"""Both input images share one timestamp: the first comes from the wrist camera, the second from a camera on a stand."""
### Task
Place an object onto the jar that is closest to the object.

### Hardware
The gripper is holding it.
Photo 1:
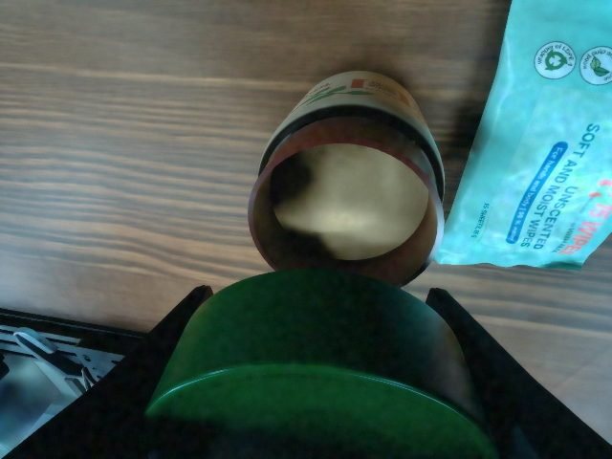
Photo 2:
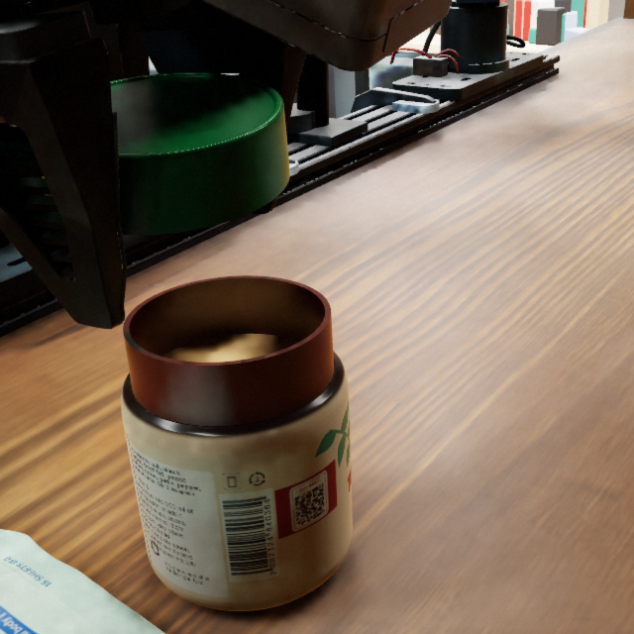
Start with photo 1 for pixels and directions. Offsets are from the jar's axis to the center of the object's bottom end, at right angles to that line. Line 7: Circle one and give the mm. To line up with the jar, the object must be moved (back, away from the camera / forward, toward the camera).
Forward, toward the camera, 18 mm

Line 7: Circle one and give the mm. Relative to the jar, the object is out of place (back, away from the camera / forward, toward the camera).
Back, away from the camera, 18 mm

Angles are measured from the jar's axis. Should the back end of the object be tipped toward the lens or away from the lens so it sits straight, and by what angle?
Away from the lens, 4.2°

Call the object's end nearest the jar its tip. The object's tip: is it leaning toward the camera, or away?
away

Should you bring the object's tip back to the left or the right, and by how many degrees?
The right, 5.2°

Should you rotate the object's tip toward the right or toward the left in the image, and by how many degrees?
Toward the right, 5.2°

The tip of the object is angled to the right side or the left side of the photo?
It is angled to the left side.
